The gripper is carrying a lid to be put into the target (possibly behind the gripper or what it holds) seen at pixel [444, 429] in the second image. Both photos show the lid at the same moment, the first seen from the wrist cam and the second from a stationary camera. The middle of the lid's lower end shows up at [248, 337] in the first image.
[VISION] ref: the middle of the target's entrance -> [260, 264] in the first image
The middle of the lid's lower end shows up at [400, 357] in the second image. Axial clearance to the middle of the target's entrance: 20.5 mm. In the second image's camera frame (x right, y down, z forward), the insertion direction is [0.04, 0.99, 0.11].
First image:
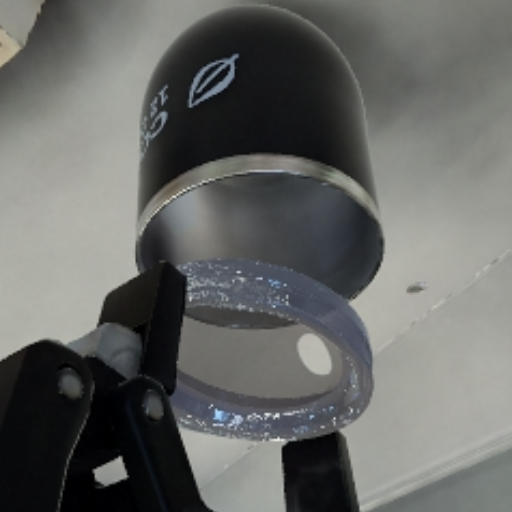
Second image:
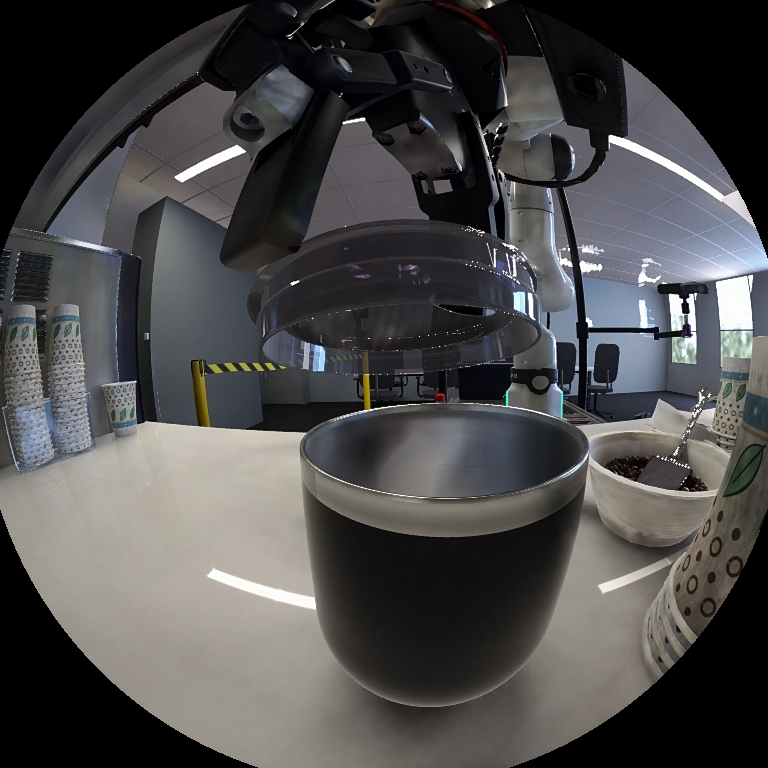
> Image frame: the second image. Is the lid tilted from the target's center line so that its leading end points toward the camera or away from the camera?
Toward
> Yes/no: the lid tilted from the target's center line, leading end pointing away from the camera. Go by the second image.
No
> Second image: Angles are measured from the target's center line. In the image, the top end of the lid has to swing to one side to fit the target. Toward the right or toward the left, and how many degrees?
Toward the right, 1.7°
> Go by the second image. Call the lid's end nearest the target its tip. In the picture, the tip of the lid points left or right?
right
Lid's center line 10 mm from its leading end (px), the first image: [242, 365]
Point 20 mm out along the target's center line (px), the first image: [262, 316]
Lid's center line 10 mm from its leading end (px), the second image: [399, 321]
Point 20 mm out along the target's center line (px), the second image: [444, 357]
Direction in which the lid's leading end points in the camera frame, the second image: [0.04, 0.99, -0.10]
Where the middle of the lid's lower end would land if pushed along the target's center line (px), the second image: [403, 431]
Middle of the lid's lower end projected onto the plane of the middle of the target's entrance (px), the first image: [246, 284]
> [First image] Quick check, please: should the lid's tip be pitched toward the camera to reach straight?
Yes
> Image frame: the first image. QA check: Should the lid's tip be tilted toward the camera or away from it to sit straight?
The tip should be tilted 4.1° toward the camera.
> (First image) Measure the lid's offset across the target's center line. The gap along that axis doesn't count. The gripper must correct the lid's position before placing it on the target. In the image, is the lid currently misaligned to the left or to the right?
To the left
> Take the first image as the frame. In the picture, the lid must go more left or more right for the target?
More right
